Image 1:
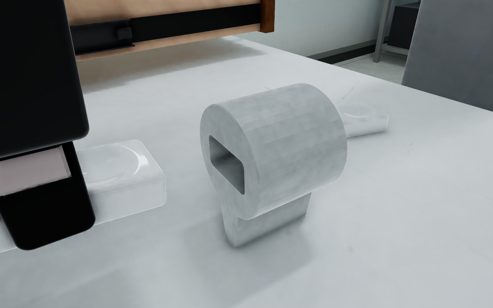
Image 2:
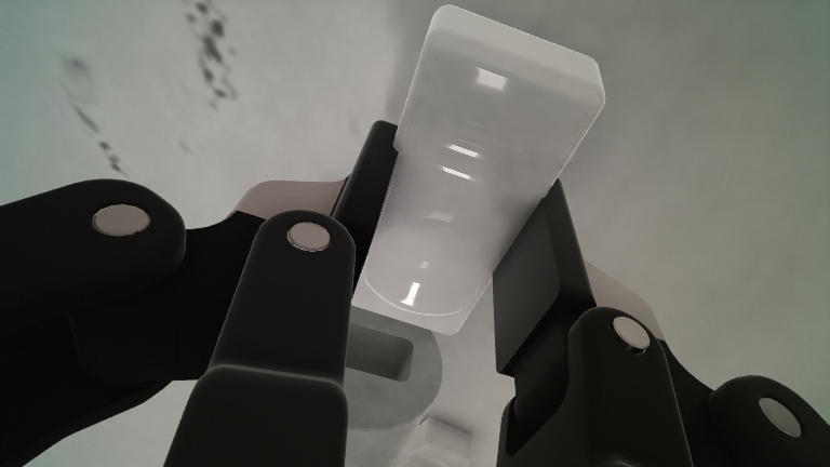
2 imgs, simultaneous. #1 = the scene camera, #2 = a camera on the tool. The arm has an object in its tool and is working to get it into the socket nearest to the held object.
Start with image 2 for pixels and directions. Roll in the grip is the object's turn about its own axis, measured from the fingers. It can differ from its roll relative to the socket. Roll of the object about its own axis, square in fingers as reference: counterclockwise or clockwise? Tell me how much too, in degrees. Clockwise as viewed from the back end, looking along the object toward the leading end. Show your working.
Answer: Across its leading end, its midline runs from (350, 284) to (456, 318)
Square in the fingers, that would run from (350, 285) to (456, 317)
So it's rolled about 1° clockwise
Answer: 1° clockwise

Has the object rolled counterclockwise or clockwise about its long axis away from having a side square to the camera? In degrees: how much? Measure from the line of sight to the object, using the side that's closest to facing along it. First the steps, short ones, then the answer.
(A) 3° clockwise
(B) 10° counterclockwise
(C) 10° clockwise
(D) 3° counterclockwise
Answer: Across its leading end, its midline runs from (350, 284) to (456, 318)
Square to the camera, that would run from (353, 277) to (454, 325)
So it's rolled about 10° counterclockwise
Answer: B

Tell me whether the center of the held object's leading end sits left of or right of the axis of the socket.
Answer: Right

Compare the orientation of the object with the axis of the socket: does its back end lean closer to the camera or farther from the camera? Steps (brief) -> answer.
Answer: If it were straight, the object would be seen about 46° from end-on
It's seen about 39° from end-on
Its back end leans 46 - 39 = 7° closer to the camera, so its leading end points farther from the camera
Answer: Closer

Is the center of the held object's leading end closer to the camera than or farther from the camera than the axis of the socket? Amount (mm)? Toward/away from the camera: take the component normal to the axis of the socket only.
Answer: 4.8 mm closer

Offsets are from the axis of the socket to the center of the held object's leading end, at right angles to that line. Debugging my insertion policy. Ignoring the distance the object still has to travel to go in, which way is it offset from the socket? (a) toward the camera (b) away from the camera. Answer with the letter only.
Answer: a
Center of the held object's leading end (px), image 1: (154, 169)
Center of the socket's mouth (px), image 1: (225, 163)
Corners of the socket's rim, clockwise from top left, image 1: (208, 132), (244, 164), (244, 197), (210, 163)
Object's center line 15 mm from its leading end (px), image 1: (114, 178)
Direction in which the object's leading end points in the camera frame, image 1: [0.83, -0.20, 0.52]
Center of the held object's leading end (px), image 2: (404, 301)
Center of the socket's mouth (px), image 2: (364, 348)
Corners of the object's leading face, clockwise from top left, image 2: (357, 264), (458, 297), (453, 341), (343, 306)
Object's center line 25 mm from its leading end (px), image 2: (433, 237)
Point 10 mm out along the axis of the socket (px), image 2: (373, 328)
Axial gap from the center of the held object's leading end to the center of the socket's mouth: 29.8 mm
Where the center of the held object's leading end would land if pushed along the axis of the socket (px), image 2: (374, 366)
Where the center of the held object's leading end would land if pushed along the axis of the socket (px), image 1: (220, 148)

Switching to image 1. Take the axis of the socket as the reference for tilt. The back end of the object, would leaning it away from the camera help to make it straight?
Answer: Yes

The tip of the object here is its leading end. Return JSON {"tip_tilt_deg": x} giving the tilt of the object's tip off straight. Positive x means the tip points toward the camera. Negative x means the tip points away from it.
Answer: {"tip_tilt_deg": -5}
